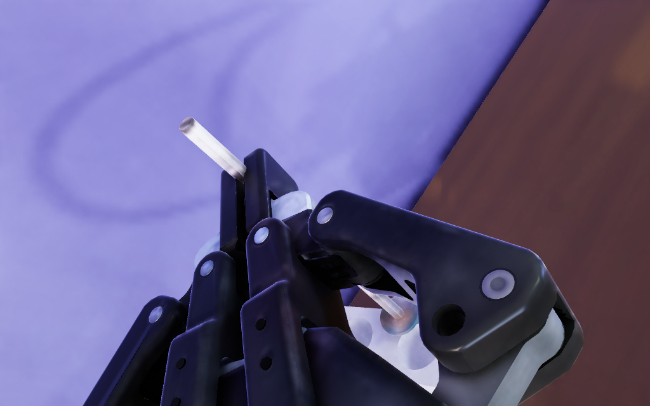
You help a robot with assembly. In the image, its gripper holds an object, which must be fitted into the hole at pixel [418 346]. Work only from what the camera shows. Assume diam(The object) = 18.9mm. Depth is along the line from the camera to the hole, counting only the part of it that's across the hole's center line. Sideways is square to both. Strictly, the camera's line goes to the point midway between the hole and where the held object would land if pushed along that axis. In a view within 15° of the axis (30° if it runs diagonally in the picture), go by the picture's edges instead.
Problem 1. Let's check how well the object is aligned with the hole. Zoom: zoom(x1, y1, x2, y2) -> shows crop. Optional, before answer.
zoom(320, 230, 490, 400)
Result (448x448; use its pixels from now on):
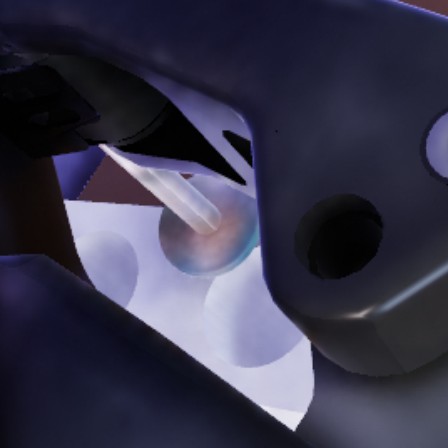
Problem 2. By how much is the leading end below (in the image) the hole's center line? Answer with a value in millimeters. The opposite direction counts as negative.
-5.0
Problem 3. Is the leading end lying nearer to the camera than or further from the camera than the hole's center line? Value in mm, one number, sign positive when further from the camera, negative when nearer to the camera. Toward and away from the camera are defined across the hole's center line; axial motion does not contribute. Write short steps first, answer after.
Leading end at (212, 225), hole at (258, 305)
Gap along the axis ≈ 7.1 mm
Pushed straight in, it lands at (234, 244)
Its miss has a component of 57.9 px further from the camera
Scale that way ≈ 4.77 px/mm
Offset = 57.9 / 4.77 = 12.1 mm
=> 12.1
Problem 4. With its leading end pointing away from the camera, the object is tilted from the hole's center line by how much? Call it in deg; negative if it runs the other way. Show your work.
If it were straight, the object would be seen about 42° from end-on
It's seen about 35° from end-on
Its back end leans 42 - 35 = 7° nearer to the camera, so its leading end points further from the camera
=> 7
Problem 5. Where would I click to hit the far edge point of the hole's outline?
(220, 271)
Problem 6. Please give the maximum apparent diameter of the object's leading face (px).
113 px
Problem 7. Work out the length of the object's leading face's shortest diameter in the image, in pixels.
94 px
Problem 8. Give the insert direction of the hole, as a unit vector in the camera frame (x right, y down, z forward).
[0.59, 0.57, 0.57]
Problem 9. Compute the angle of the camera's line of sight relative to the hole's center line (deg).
39°
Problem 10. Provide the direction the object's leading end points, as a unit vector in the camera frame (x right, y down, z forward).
[0.54, 0.53, 0.66]
